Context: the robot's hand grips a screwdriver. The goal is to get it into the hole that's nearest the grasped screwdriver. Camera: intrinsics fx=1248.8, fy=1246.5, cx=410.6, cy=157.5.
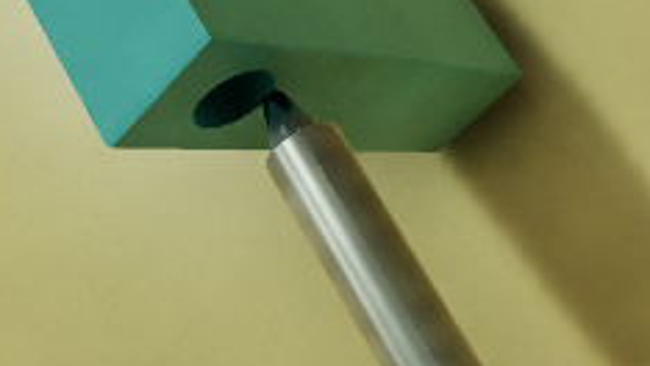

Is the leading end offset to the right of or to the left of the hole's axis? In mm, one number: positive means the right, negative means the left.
3.4

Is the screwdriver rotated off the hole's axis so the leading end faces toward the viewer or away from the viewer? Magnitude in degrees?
Away, 1°

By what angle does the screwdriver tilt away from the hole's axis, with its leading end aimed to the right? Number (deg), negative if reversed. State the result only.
1

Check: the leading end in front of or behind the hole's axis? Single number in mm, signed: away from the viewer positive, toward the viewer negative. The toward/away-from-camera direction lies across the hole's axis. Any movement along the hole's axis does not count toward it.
2.1

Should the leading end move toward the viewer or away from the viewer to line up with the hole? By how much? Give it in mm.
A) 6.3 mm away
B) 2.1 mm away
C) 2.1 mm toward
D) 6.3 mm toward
C

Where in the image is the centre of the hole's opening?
(234, 99)

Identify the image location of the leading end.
(269, 92)

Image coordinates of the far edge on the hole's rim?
(245, 116)

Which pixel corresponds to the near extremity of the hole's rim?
(223, 81)

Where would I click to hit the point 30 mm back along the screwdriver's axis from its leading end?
(416, 339)

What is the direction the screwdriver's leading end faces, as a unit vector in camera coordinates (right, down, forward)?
[-0.50, -0.79, 0.36]

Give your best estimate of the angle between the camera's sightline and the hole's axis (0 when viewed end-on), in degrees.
64°

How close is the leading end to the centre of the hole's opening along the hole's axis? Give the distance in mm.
0.3 mm

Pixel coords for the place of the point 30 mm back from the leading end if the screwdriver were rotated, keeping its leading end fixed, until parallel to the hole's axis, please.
(420, 339)

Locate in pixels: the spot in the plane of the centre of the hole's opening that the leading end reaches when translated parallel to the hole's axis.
(268, 90)
